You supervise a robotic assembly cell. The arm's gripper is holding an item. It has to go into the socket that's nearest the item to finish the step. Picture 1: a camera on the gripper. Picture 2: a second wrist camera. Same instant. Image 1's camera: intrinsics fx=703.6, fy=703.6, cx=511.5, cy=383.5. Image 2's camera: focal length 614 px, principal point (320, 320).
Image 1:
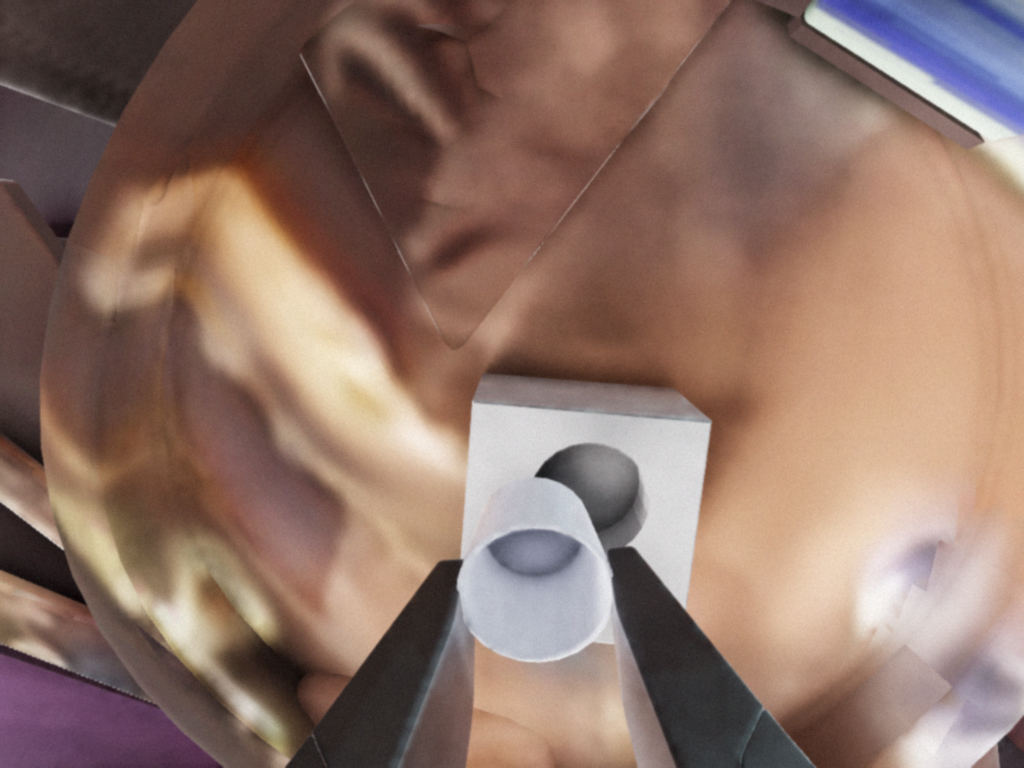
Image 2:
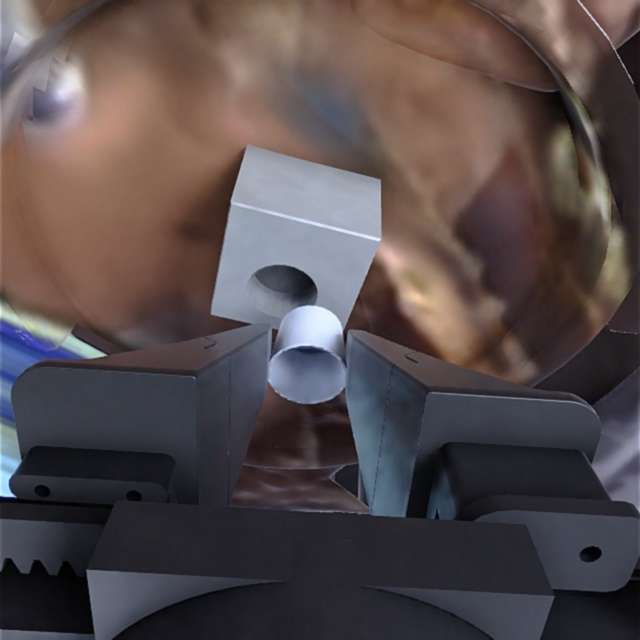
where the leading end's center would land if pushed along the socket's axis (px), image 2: (314, 298)
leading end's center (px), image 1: (534, 527)
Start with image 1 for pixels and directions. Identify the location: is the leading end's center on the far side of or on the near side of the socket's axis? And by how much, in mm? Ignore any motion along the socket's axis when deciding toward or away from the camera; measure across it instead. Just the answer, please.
near side, 1.7 mm
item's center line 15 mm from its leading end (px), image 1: (535, 577)
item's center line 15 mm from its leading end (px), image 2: (308, 364)
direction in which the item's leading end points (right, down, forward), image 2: [0.05, -0.62, 0.79]
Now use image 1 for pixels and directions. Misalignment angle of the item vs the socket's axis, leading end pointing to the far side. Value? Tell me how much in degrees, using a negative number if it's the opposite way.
-6.6
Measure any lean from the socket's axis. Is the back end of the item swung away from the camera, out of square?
Yes
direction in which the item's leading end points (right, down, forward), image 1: [0.02, -0.28, 0.96]
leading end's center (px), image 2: (311, 329)
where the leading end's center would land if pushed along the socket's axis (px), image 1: (533, 499)
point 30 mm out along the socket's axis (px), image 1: (607, 573)
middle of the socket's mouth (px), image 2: (282, 292)
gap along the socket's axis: 13.3 mm
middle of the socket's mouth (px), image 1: (589, 501)
